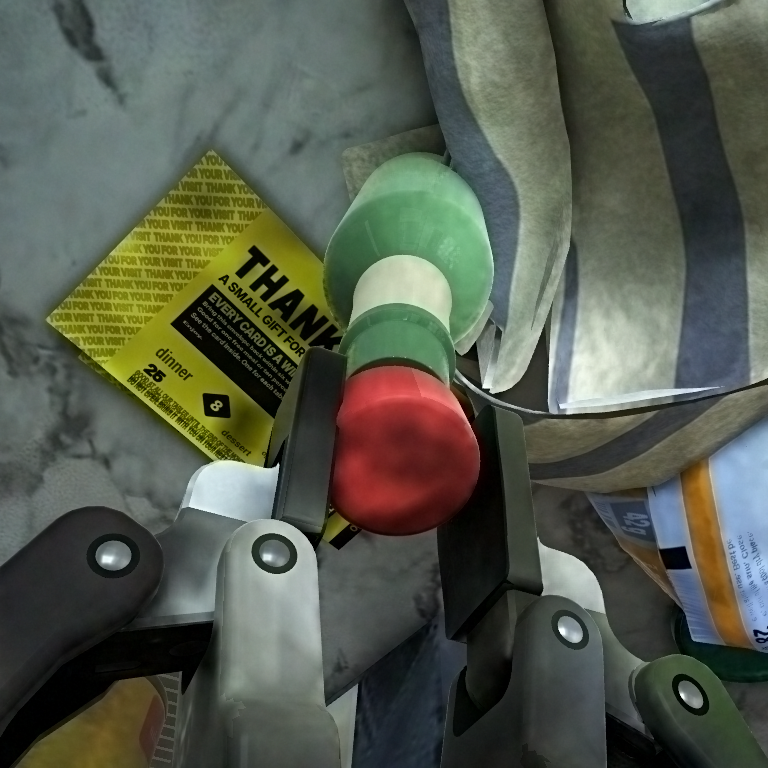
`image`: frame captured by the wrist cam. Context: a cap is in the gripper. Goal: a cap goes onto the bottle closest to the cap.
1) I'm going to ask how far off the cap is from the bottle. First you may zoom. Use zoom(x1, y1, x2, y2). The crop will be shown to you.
zoom(260, 280, 500, 520)
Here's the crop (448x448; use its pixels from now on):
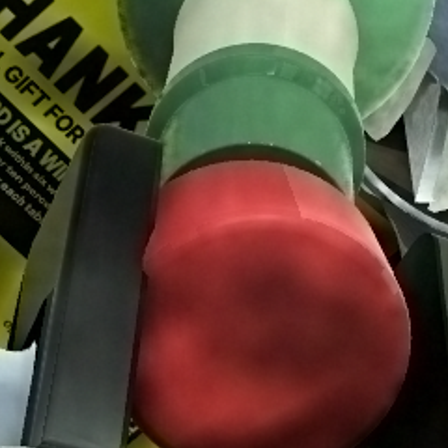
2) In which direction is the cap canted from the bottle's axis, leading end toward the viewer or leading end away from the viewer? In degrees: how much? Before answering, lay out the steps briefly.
If it were straight, the cap would be seen about 31° from end-on
It's seen about 26° from end-on
Its tail end leans 31 - 26 = 5° toward the viewer, so its leading end points away from the viewer
=> away, 5°
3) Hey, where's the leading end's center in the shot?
(246,289)
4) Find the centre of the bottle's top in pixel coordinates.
(250,238)
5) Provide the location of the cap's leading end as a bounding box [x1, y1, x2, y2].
[104, 159, 384, 410]
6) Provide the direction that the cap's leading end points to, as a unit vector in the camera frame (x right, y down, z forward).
[-0.09, -0.37, 0.92]
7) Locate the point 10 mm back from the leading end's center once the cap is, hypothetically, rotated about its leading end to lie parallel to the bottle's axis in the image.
(244,348)
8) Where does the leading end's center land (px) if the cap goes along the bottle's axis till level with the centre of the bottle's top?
(247,236)
